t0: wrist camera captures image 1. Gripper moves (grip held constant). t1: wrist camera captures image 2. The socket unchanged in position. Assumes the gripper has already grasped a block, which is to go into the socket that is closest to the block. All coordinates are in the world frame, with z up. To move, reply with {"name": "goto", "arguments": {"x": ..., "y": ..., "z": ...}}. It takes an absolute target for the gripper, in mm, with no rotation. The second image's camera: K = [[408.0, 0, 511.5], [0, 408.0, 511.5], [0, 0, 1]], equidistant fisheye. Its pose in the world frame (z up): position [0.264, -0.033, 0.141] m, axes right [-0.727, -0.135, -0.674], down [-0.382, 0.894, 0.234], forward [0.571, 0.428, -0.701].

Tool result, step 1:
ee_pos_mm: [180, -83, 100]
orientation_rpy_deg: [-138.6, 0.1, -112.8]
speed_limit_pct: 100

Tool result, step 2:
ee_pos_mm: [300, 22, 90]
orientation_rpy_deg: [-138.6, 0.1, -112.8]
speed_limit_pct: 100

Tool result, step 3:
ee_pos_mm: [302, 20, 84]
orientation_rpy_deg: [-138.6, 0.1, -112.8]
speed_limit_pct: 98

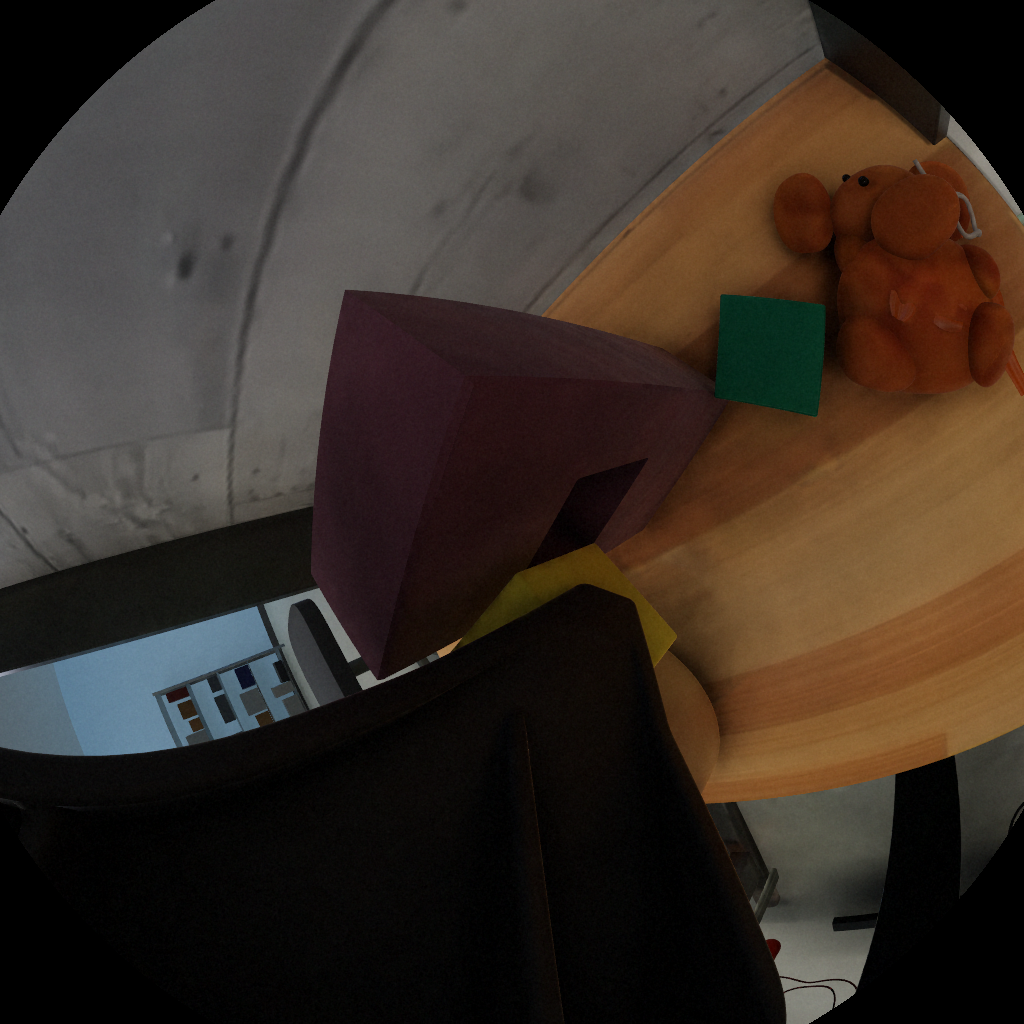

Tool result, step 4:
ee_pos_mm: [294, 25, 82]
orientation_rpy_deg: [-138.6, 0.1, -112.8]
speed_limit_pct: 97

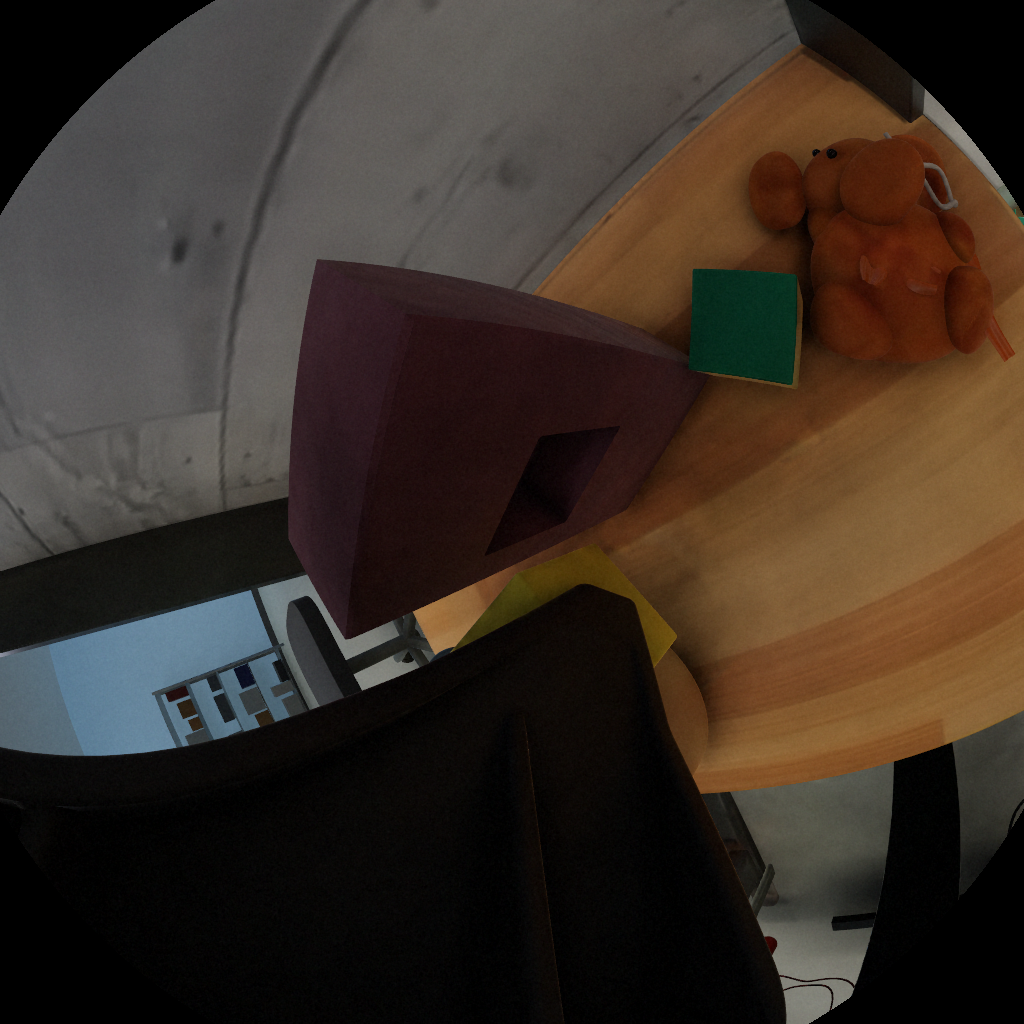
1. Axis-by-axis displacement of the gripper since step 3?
[-8, 5, -2]
